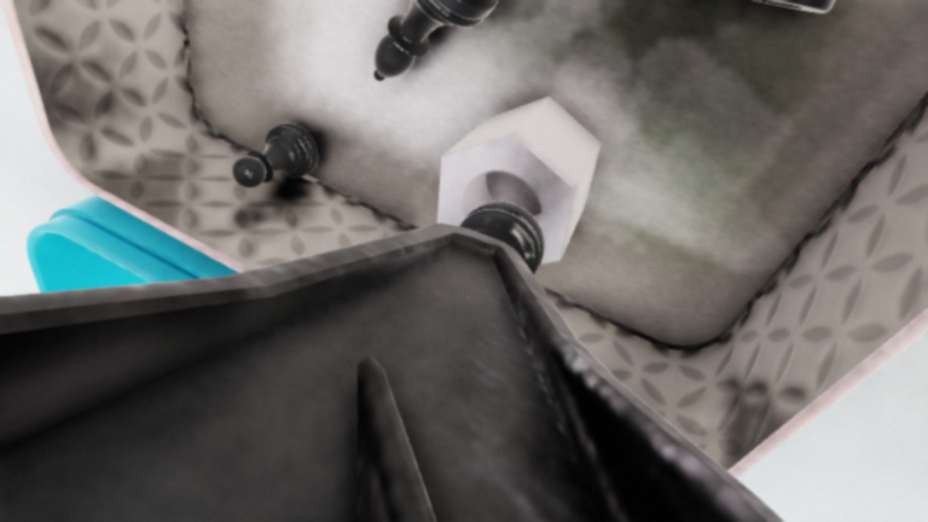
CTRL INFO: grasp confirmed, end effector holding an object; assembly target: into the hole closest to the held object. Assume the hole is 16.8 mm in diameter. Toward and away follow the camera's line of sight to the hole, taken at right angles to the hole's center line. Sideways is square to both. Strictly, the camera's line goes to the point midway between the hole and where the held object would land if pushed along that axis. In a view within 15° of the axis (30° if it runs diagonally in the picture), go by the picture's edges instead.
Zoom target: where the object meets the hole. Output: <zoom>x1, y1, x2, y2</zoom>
<zoom>440, 90, 660, 310</zoom>
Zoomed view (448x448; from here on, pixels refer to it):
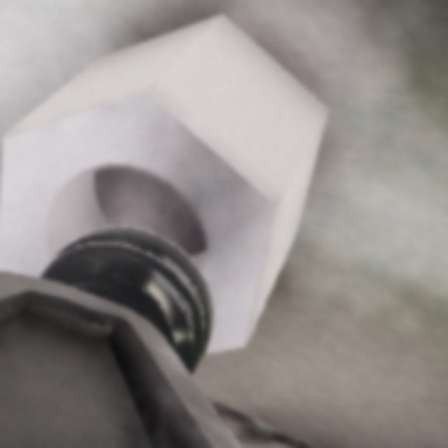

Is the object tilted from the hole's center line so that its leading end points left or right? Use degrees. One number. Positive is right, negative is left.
0.2

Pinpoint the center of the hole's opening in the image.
(124, 244)

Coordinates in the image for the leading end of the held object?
(129, 304)

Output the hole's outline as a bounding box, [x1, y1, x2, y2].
[45, 164, 206, 318]

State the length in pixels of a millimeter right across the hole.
10.0

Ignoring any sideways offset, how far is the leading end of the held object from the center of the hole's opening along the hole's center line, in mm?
11 mm

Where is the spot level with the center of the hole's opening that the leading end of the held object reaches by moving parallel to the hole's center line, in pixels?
(164, 252)
